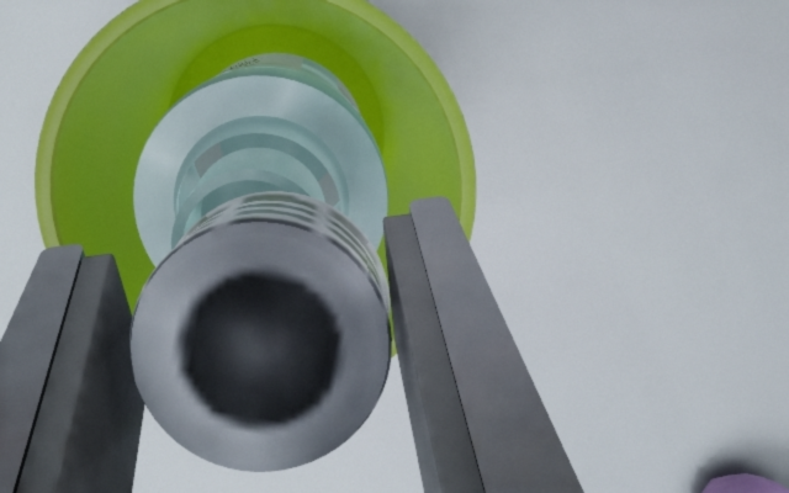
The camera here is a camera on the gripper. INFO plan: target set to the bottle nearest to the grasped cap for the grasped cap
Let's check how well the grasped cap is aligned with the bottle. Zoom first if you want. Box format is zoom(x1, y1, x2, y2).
zoom(120, 143, 470, 493)
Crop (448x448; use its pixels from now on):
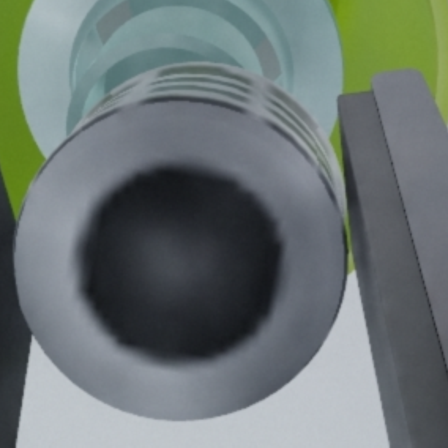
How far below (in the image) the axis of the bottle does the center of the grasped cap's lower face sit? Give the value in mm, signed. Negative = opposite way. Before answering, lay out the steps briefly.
Leading end at (200, 206), bottle at (168, 132)
Gap along the axis ≈ 7.5 mm
Pushed straight on, it lands at (202, 184)
Its miss has a component of 52.2 px toward the bottom of the picture
Scale that way ≈ 9.64 px/mm
Offset = 52.2 / 9.64 = 5.4 mm
Answer: 5.4
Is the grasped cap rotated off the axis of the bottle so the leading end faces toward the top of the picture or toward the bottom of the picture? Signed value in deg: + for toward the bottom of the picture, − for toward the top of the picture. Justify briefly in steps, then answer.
Leading end at (200, 206)
20 mm back along its center line: (184, 255)
If it were straight, that would be at (194, 281)
The difference has a component of 25.9 px toward the top of the picture
At about 12.09 px/mm, that's 25.9 / 12.09 = 2.1 mm
Its back end leans asin(2.1 / 20) = 6° that way, so its leading end points toward the bottom of the picture
Answer: 6
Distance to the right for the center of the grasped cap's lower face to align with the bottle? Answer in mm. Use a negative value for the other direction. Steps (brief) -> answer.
Leading end at (200, 206), bottle at (168, 132)
Gap along the axis ≈ 7.5 mm
Pushed straight on, it lands at (202, 184)
Its miss has a component of 32.9 px to the right
Scale that way ≈ 10.06 px/mm
Offset = 32.9 / 10.06 = 3.3 mm
Answer: -3.3
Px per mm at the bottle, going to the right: 10.1
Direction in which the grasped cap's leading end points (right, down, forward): [-0.06, -0.13, 0.99]
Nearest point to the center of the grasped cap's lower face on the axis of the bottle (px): (163, 151)
